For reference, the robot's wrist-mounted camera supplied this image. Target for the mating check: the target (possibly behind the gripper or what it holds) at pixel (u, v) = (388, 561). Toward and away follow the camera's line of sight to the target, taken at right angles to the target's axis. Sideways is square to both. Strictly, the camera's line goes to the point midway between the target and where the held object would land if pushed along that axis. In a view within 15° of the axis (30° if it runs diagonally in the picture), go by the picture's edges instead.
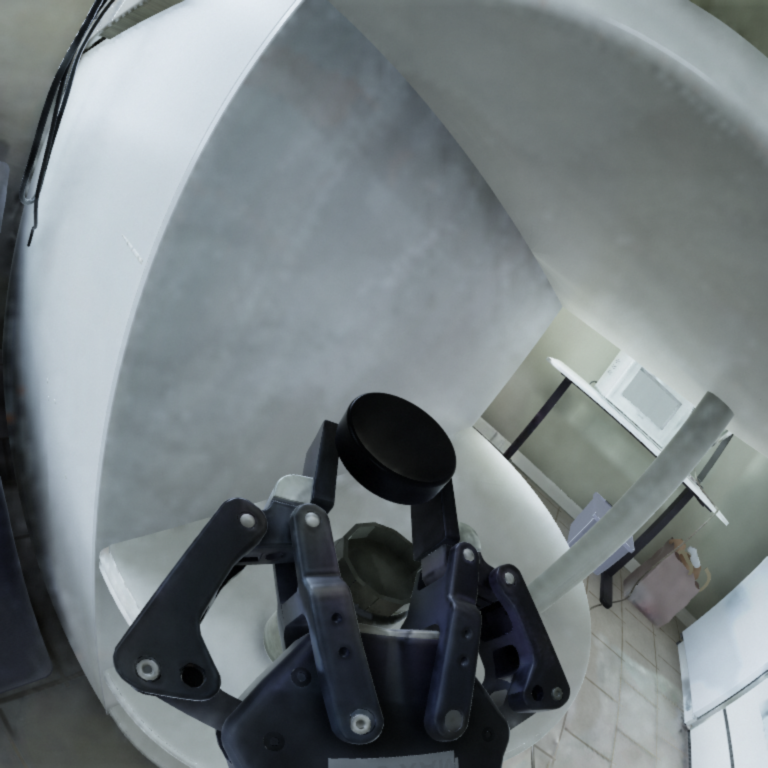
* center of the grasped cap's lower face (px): (390, 455)

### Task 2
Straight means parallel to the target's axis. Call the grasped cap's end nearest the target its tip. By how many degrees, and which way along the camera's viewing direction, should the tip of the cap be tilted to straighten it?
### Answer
10° toward the camera

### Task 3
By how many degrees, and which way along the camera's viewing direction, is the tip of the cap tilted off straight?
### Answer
10° away from the camera

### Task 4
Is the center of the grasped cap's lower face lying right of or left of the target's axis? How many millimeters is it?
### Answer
25.8 mm left

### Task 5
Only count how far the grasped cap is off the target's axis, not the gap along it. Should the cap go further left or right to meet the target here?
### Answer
right
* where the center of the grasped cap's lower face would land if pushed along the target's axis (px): (350, 506)

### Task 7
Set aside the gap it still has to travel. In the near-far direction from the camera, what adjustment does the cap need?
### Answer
Move it nearer the camera.
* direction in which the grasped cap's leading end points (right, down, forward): [-0.46, 0.74, 0.49]
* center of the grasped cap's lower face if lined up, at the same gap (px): (435, 512)
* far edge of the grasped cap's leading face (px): (414, 432)
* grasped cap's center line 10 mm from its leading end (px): (403, 437)
